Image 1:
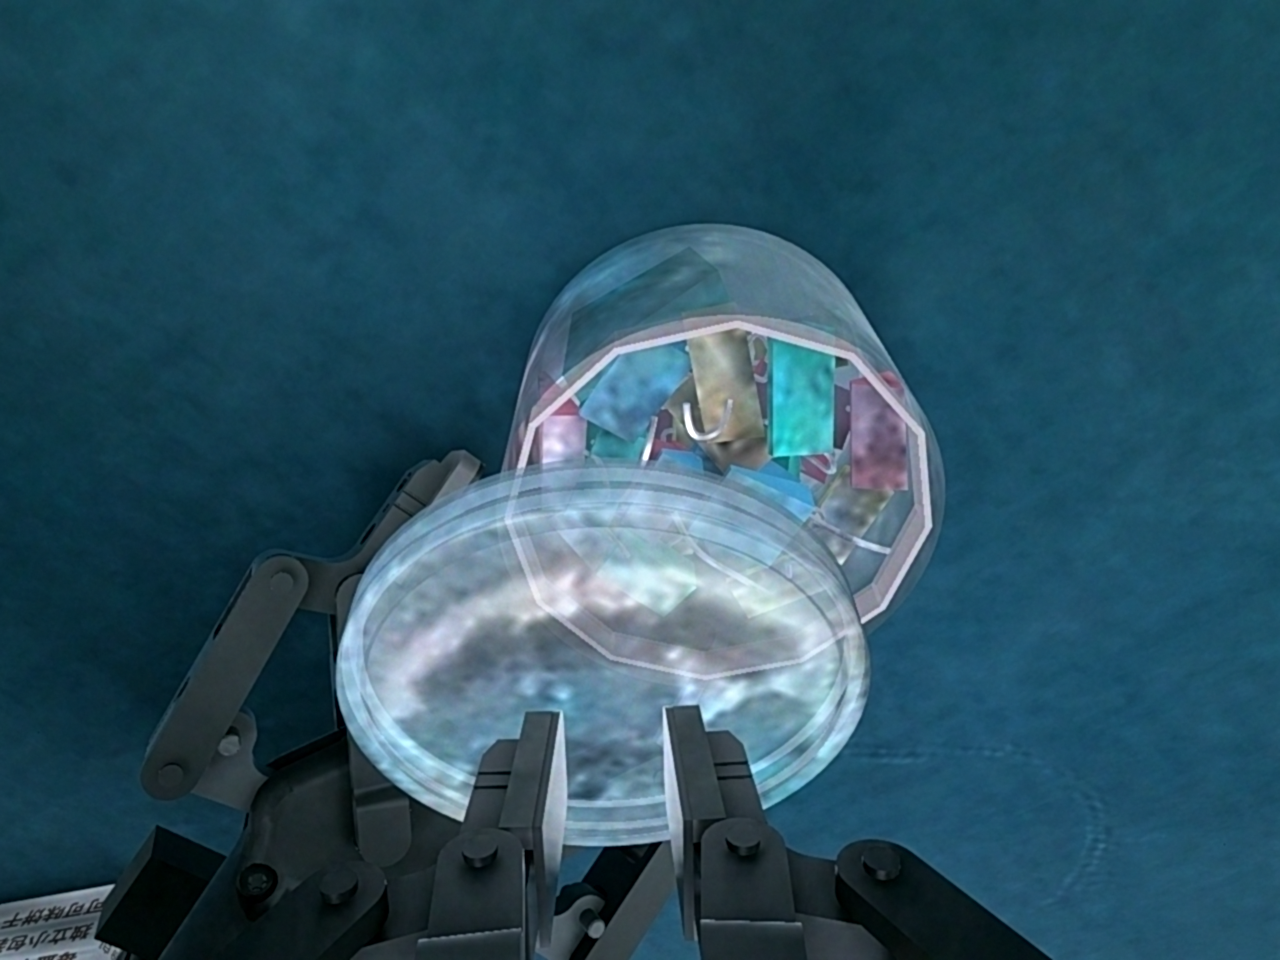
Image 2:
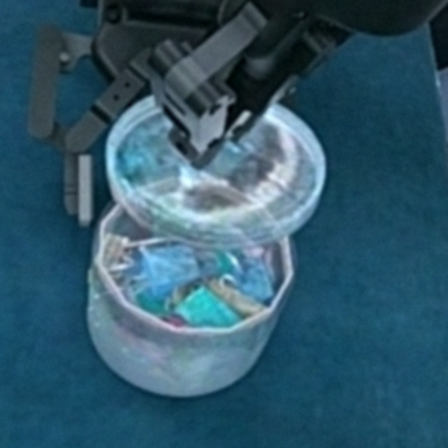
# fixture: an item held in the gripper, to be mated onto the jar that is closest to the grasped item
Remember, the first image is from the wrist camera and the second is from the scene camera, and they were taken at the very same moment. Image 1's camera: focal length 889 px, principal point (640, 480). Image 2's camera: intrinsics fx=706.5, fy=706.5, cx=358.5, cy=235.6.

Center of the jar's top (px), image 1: (719, 522)
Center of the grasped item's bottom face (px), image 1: (606, 657)
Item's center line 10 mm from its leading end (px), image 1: (606, 697)
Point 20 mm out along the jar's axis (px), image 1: (728, 579)
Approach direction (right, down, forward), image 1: [-0.01, -0.53, 0.85]
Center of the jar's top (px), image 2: (199, 249)
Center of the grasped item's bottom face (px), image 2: (217, 171)
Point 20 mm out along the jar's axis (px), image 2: (206, 224)
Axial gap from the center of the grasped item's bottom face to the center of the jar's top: 26 mm
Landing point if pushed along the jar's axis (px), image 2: (209, 205)
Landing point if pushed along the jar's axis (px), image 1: (608, 578)
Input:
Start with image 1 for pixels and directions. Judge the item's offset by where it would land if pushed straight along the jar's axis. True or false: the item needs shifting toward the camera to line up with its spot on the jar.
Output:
True
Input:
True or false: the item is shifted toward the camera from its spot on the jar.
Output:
False
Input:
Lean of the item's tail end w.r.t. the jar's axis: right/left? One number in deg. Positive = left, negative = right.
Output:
-1
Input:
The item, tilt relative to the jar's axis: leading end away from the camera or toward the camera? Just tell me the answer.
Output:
Toward
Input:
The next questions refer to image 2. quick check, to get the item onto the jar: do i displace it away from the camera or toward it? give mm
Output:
toward the camera, 29 mm
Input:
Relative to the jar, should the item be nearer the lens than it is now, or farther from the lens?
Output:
Nearer
